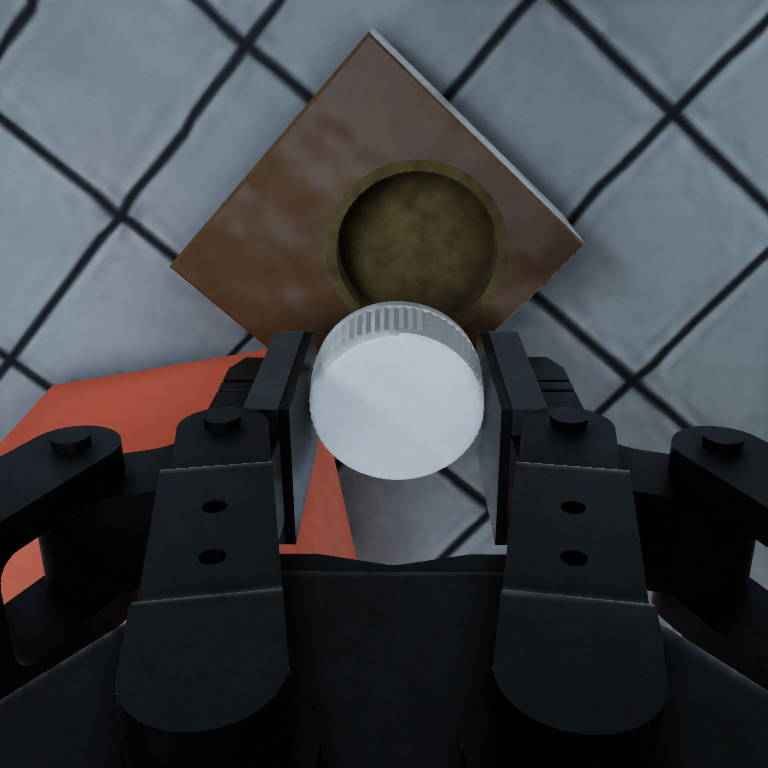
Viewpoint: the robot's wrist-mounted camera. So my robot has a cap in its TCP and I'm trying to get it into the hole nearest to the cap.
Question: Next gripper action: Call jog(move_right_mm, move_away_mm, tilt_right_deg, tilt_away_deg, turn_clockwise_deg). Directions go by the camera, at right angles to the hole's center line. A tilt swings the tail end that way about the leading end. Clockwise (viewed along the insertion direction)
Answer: jog(4.2, -16.6, 0, -6, 0)
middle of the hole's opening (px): (416, 252)
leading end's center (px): (397, 375)
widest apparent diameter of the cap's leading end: 165 px
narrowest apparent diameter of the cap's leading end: 145 px
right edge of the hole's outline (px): (497, 250)
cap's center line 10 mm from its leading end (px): (397, 404)
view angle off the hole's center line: 15°
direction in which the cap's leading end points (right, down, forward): [0.01, -0.48, 0.88]
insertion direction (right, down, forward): [0.02, -0.40, 0.92]
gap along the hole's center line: 21.1 mm
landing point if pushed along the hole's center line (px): (397, 334)
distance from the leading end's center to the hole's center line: 17.1 mm
